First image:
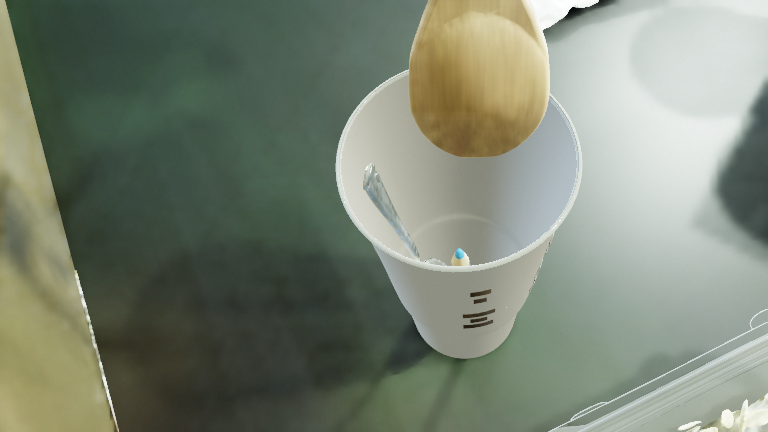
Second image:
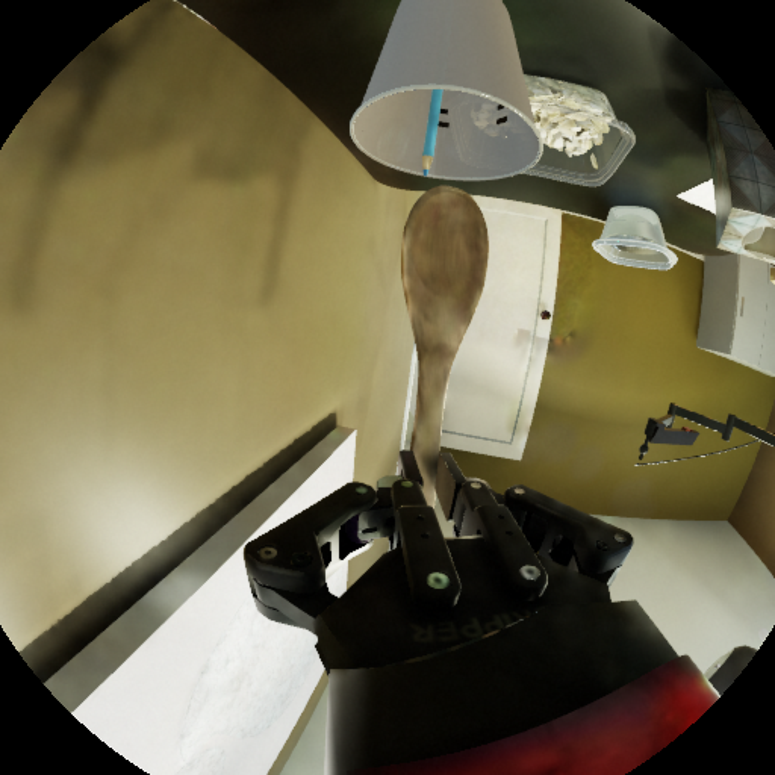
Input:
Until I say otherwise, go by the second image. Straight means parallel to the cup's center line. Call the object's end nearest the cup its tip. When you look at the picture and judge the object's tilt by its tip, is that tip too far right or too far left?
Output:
The tip is too far left.
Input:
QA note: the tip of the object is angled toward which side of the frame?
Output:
Left
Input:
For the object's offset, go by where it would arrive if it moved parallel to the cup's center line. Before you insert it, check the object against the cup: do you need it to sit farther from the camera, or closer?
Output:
Closer
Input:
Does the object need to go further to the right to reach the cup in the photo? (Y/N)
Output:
N
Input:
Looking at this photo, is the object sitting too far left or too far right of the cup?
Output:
It's sitting too far right.
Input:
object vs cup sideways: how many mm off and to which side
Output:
4.8 mm, right
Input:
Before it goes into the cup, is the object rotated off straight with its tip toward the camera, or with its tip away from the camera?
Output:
It's rotated with its tip away from the camera.
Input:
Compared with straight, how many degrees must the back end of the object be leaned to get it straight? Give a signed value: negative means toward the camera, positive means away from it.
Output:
+7°
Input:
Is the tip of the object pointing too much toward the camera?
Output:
No
